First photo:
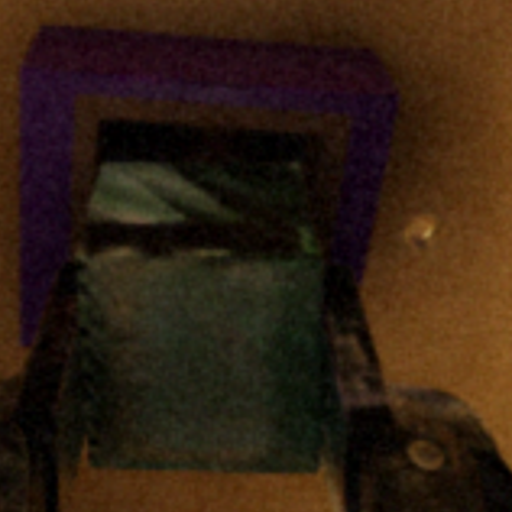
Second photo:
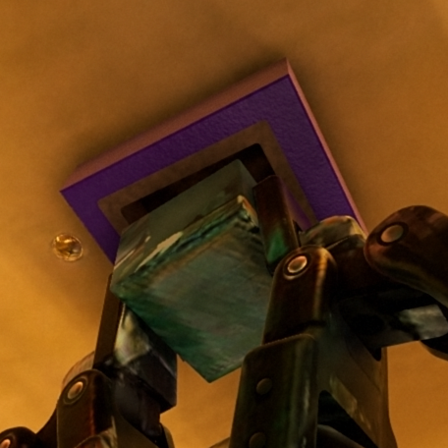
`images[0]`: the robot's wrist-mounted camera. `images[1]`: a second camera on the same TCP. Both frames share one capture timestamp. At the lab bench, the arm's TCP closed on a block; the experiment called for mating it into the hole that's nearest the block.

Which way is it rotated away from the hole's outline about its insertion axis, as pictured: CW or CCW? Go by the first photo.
CCW

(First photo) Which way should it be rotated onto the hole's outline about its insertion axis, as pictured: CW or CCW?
CW

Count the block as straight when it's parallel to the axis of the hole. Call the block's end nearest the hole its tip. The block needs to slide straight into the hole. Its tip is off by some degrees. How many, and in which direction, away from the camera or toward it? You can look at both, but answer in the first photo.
7 degrees, away from the camera.

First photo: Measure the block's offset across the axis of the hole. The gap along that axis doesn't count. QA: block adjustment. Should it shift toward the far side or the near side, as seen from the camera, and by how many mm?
Near side, 2.5 mm

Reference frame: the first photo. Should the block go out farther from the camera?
No

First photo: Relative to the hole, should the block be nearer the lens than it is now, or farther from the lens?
Nearer
